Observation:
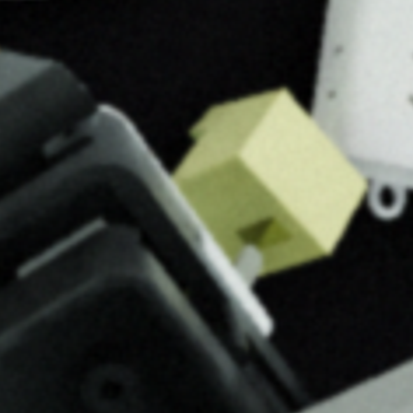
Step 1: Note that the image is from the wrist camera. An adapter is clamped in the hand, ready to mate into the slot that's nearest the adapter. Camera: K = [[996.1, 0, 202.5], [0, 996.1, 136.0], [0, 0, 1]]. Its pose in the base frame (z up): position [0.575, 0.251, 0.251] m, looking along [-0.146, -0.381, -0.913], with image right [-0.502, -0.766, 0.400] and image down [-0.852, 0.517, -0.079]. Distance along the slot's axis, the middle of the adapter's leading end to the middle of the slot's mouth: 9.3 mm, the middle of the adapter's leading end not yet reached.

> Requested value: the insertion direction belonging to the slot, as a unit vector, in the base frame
[0.21, -0.92, -0.33]
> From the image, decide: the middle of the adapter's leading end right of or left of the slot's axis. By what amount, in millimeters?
Left, 3.2 mm
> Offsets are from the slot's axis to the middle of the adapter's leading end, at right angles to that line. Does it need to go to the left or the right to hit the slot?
right
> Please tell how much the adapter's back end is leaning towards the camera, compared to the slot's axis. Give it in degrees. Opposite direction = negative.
4
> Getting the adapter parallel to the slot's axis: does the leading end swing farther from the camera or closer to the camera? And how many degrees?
Closer, 4°
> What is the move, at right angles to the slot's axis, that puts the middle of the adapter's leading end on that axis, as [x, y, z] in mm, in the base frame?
[-2.7, -1.1, 1.3]
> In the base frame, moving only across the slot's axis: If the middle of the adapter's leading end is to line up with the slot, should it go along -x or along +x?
-x
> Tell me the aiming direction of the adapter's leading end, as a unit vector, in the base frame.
[0.21, -0.89, -0.40]
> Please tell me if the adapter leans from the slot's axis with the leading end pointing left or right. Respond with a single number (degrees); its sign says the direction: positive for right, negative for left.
-2
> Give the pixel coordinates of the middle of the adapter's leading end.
(234, 254)
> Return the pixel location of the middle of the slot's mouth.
(263, 234)
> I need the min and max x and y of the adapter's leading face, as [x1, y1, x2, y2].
[204, 241, 264, 268]
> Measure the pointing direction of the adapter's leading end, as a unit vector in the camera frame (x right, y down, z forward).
[0.41, -0.61, 0.68]
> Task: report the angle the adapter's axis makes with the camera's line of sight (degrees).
52°
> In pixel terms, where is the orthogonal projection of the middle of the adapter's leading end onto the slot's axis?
(246, 262)
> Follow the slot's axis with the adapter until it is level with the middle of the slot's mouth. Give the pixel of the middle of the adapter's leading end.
(251, 227)
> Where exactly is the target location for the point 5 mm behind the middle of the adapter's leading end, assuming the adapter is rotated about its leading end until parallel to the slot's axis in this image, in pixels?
(224, 270)
